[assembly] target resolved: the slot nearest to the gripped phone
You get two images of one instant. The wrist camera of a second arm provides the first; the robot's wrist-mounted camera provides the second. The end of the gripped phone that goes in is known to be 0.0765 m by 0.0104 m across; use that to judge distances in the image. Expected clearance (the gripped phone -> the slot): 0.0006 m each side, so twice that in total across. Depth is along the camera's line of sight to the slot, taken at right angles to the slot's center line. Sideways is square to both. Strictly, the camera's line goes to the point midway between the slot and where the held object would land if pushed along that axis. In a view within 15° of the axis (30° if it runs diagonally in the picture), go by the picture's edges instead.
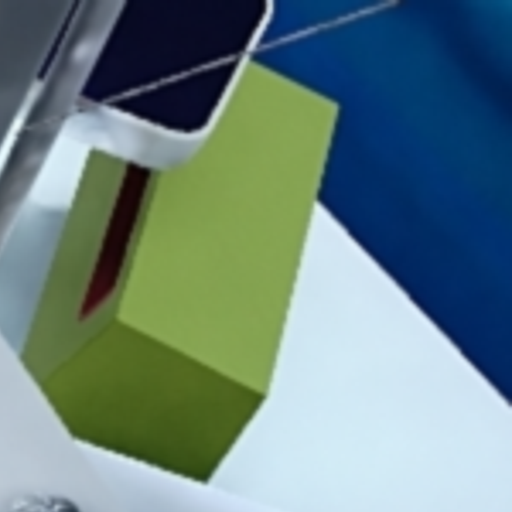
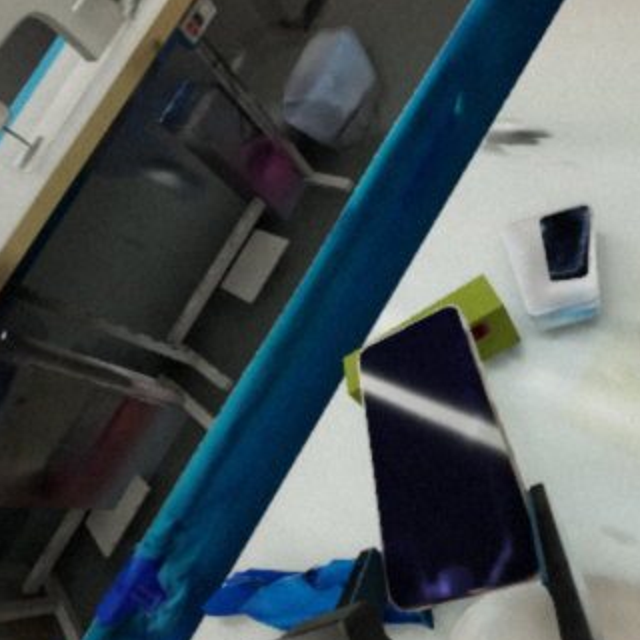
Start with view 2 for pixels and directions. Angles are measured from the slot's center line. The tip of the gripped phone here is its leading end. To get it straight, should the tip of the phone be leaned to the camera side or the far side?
Lean it 10° to the far side.
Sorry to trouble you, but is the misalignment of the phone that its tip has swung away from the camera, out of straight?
No
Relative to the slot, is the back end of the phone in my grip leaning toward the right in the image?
No
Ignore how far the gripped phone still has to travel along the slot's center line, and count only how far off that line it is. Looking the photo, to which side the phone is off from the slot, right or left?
Left
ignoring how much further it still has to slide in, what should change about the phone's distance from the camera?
make it farther
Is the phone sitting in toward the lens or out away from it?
in
